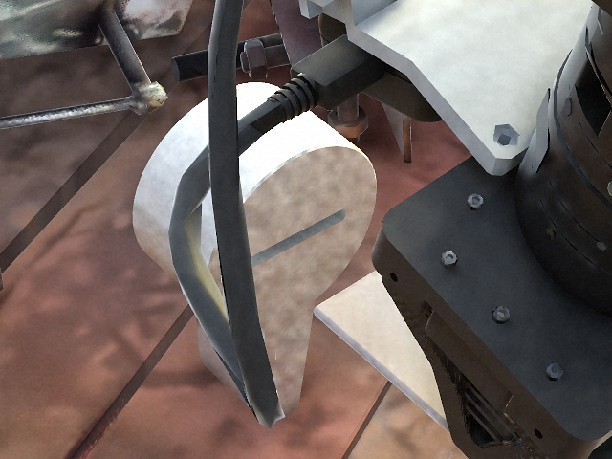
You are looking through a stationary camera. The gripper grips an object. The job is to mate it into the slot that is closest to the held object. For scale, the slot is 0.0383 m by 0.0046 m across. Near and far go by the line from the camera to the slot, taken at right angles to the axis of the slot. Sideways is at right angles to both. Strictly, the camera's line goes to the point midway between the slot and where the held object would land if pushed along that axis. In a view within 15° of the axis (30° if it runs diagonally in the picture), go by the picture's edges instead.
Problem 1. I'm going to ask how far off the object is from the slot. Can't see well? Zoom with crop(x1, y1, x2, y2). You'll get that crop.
crop(230, 110, 510, 390)
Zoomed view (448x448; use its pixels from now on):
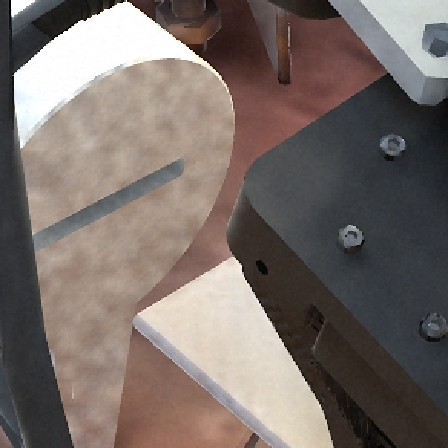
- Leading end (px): (212, 273)
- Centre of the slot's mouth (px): (103, 207)
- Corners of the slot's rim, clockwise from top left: (19, 241), (185, 155), (183, 174), (19, 260)
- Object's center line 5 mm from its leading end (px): (230, 289)
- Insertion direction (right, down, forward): [-0.64, -0.54, 0.55]
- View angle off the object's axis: 58 deg
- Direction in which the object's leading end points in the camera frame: [-0.63, -0.53, 0.56]
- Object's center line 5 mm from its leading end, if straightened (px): (230, 289)
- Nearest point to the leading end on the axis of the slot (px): (188, 278)
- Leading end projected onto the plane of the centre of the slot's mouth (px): (127, 202)

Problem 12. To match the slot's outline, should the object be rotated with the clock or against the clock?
with

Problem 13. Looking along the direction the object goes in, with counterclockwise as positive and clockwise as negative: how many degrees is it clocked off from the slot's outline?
4°

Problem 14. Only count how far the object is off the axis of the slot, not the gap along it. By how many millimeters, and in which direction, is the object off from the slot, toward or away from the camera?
5.0 mm away from the camera

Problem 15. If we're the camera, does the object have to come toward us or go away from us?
toward us
